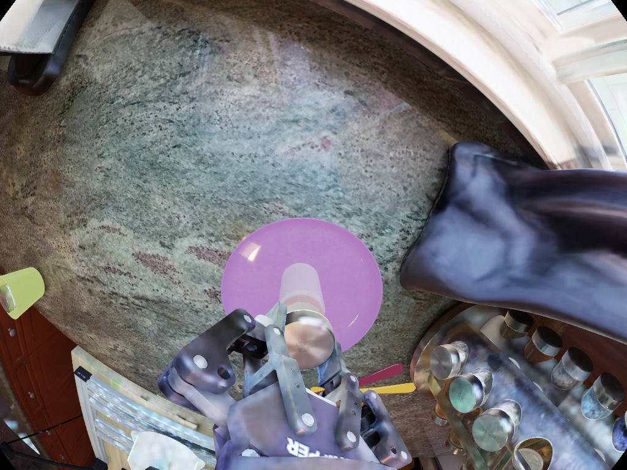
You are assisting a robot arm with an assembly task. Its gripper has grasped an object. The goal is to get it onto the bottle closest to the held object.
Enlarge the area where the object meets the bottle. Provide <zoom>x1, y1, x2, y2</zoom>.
<zoom>250, 260, 380, 390</zoom>
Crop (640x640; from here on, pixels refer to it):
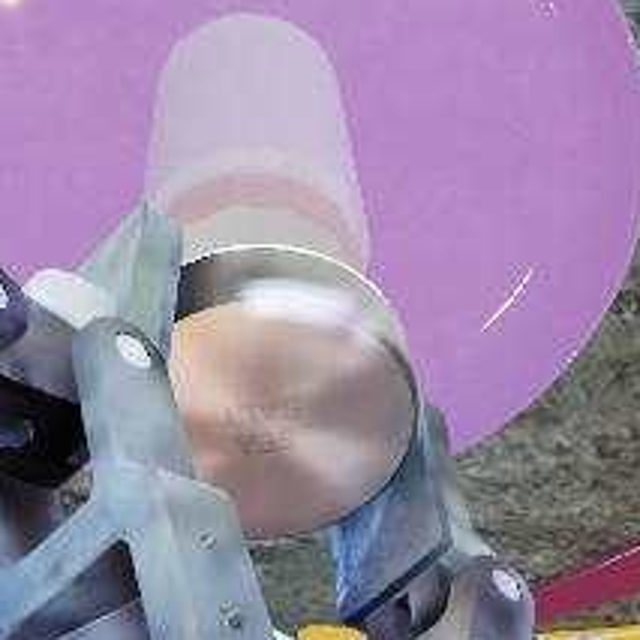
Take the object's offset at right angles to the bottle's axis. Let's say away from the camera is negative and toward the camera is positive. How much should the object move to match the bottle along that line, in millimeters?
-6.3 mm
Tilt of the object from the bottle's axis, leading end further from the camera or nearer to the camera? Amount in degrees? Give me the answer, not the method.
1.4 degrees further
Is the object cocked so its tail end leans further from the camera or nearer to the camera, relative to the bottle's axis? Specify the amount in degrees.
1.4 degrees nearer
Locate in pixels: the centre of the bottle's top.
x=254, y=294
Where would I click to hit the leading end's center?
x=259, y=372
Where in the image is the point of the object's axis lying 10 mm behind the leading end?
x=262, y=410
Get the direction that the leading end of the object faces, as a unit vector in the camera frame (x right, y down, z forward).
[-0.08, -0.21, 0.97]
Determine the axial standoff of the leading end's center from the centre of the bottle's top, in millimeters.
32.1
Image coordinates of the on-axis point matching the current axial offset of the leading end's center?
x=258, y=405
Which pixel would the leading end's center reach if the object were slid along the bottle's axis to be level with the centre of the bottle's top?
x=255, y=264
